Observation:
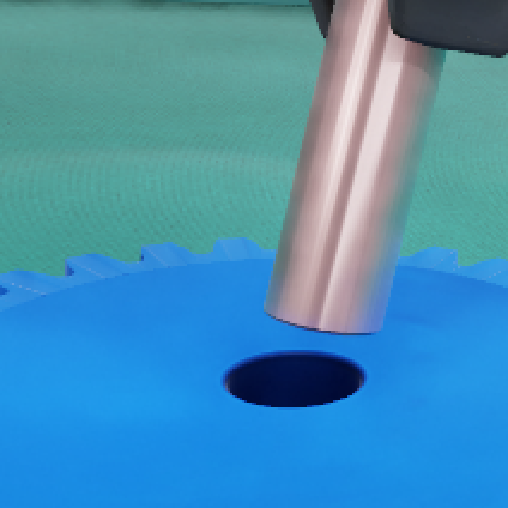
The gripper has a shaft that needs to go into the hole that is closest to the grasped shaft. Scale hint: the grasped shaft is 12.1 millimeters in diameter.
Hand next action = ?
Tilt the shaft's tail end 10 degrees left and 10 degrees to the near side, pivoting on its leading end. Shift the shaft 2.5 mm left and 7.4 mm to the far side. Then slide it straight in.
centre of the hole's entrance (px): (295, 377)
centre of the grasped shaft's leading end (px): (322, 321)
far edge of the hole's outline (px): (297, 351)
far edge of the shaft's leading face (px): (320, 308)
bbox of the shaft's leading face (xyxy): [262, 305, 381, 337]
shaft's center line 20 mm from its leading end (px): (366, 134)
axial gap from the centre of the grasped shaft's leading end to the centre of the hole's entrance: 9.7 mm
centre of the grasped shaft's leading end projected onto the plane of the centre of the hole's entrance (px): (318, 406)
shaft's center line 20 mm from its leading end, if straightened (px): (331, 136)
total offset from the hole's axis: 7.8 mm
